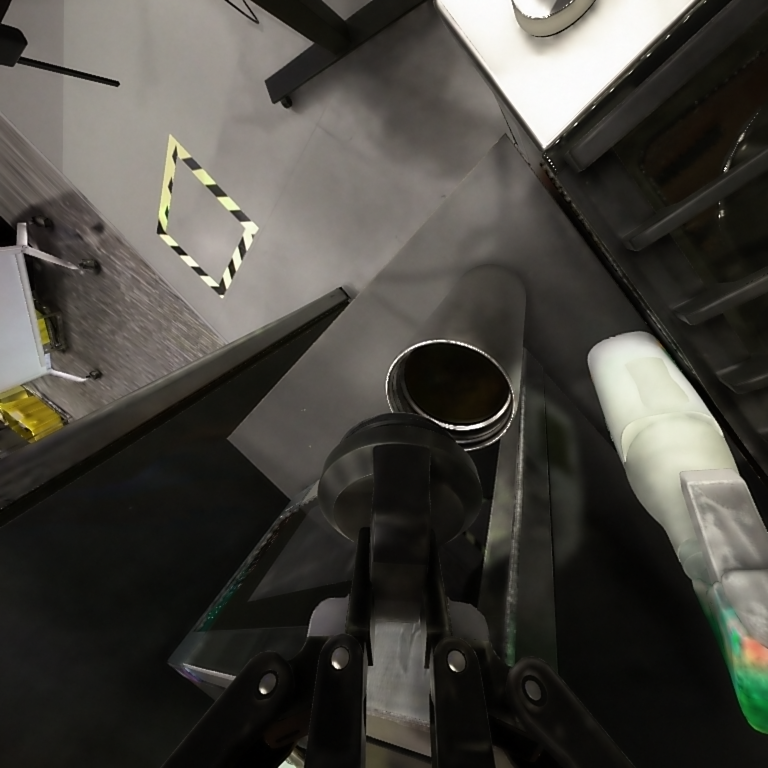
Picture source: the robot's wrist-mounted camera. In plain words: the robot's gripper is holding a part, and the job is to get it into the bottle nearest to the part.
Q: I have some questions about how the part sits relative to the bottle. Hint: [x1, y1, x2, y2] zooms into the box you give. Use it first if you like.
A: [90, 190, 520, 620]
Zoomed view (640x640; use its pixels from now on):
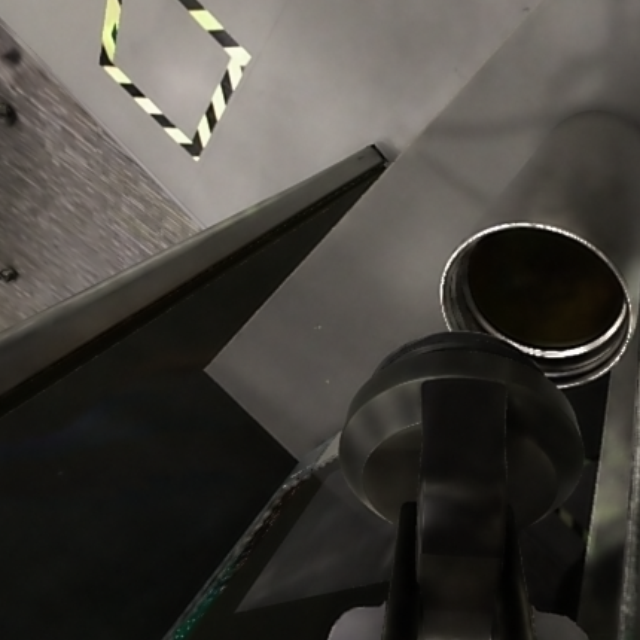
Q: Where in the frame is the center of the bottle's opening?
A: (529, 313)
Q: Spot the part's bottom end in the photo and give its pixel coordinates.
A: (460, 397)
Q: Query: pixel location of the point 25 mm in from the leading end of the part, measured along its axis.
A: (459, 455)
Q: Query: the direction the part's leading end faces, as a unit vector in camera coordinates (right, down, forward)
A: [0.05, -0.52, 0.85]
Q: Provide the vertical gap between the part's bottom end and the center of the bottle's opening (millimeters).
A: 31.0 mm
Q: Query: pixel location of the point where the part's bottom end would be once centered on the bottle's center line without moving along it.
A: (507, 364)
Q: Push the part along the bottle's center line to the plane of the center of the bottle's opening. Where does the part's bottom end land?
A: (485, 346)
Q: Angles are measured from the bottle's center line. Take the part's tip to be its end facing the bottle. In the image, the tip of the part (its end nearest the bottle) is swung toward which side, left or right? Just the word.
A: left
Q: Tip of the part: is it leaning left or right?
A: Left.
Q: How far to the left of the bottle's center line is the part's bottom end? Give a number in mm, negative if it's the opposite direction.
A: 9.9
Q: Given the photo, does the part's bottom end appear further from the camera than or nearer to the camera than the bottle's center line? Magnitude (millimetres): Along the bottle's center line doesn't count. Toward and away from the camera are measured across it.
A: further, 24.5 mm
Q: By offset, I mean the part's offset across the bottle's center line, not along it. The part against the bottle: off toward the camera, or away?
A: away
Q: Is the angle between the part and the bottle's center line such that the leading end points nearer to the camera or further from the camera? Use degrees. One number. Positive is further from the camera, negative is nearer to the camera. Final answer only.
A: 6
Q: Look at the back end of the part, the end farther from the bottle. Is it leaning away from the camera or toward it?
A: Toward it
